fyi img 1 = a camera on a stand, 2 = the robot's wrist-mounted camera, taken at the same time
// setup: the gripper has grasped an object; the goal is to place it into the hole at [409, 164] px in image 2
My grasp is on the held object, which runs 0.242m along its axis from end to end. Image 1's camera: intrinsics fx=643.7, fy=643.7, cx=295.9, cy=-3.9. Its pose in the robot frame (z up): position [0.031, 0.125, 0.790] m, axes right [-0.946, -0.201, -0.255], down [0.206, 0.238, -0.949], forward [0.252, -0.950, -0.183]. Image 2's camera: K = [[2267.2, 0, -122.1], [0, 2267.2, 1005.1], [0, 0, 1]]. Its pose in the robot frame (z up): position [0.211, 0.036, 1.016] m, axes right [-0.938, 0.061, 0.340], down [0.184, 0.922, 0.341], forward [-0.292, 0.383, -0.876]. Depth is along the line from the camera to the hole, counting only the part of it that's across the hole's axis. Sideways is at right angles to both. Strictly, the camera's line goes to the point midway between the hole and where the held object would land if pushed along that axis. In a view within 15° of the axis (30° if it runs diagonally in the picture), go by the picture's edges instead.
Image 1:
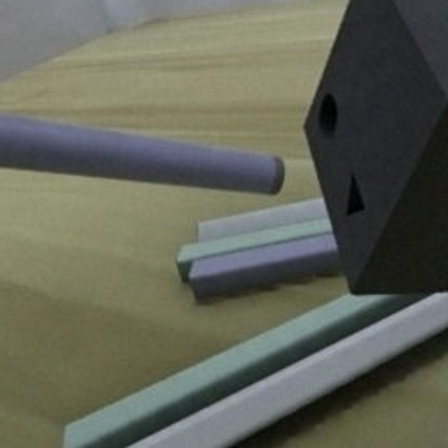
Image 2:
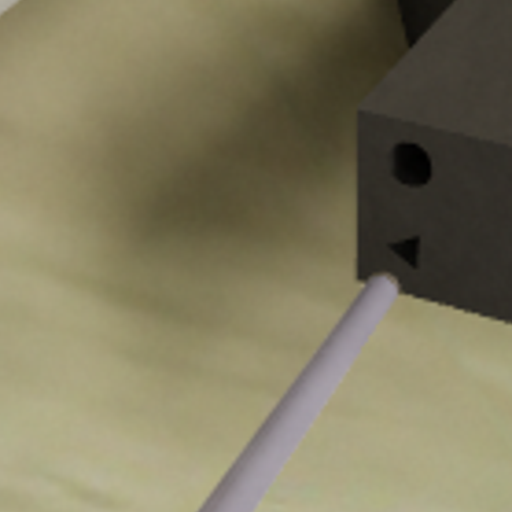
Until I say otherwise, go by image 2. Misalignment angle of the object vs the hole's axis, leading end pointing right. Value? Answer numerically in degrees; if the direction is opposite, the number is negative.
-4

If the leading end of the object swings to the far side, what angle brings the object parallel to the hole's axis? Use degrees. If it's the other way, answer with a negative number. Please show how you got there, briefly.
If it were straight, the object would be seen about 45° from end-on
It's seen about 40° from end-on
Its rear end leans 45 - 40 = 5° to the near side, so its leading end points to the far side
Answer: -5

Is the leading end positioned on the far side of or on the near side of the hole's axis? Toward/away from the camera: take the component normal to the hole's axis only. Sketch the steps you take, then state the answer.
Image 2: leading end at (385, 284), hole at (409, 164)
Image 1: leading end at (279, 176), hole at (327, 117)
Let g be the gap along the axis, d the offset away from image 2's camera, and s the offset to the right in image 2
s ≈ 7.5 mm
In image 2 it looks 11.9 mm out along the axis: 0.67 g + 0.74 d - 0.01 s = 11.9
In image 1 it looks 4.9 mm out along the axis: 0.93 g - 0.08 d - 0.35 s = 4.9
Solving: g = 8.8 mm, d = 8.2 mm
Answer: far side
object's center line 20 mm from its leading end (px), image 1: (83, 151)
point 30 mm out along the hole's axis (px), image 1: (74, 104)
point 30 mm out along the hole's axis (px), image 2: (284, 305)
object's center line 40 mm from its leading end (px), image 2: (248, 479)
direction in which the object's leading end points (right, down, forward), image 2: [0.50, -0.72, 0.48]
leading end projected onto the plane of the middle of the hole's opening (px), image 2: (419, 244)
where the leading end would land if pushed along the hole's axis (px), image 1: (355, 178)

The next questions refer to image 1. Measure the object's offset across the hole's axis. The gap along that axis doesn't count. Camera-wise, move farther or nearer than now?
Farther

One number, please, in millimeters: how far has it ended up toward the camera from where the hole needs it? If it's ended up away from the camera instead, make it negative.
+8.8 mm
